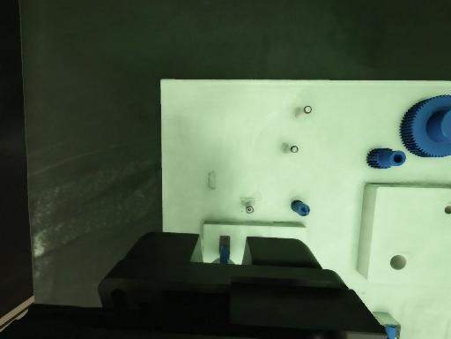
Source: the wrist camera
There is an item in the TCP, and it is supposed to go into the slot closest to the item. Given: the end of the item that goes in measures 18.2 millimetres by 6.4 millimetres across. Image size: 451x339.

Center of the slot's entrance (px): (224, 245)
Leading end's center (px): (224, 252)
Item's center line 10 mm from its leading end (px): (223, 259)
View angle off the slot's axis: 33°
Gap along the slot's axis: 4 mm
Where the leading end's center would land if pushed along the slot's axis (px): (224, 250)
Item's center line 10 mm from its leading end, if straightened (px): (223, 259)

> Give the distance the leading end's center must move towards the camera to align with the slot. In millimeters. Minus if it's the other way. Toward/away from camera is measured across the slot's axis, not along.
6

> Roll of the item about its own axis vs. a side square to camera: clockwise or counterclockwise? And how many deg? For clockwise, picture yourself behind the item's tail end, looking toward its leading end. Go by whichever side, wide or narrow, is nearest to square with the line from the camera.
8° clockwise

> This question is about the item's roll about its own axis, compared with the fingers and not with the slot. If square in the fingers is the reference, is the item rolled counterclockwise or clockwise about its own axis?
Clockwise

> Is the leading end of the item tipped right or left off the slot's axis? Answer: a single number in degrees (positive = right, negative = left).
0

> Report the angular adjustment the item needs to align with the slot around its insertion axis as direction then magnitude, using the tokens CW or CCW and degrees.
CCW 9

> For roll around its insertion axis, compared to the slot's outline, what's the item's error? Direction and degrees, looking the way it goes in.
Clockwise 9°
